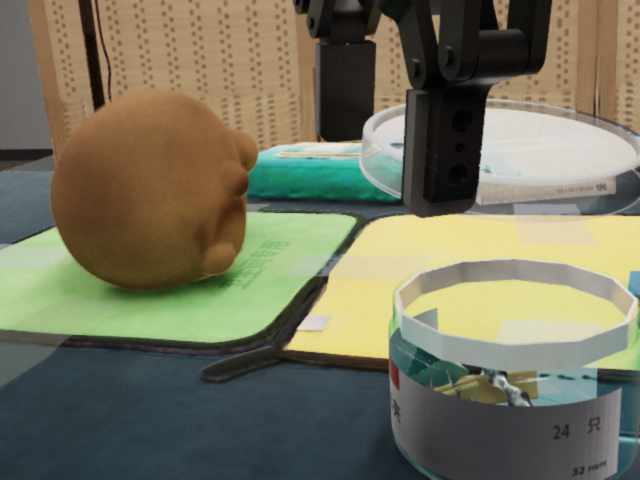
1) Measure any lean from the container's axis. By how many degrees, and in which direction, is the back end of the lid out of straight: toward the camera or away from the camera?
6°, toward the camera

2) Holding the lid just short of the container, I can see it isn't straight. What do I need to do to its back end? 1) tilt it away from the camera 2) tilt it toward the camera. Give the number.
1

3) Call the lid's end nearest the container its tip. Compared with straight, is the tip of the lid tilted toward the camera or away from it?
The tip is tilted 6° away from the camera.

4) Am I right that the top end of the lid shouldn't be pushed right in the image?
Yes

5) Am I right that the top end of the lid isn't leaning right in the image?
No

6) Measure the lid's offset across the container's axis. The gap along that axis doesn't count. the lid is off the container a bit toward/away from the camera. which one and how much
toward, 13 mm

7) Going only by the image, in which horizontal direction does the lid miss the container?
Leftward

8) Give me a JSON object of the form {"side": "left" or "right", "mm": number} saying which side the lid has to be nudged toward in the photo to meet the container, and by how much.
{"side": "right", "mm": 5}

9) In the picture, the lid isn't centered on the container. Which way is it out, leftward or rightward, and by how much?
Leftward, 5 mm
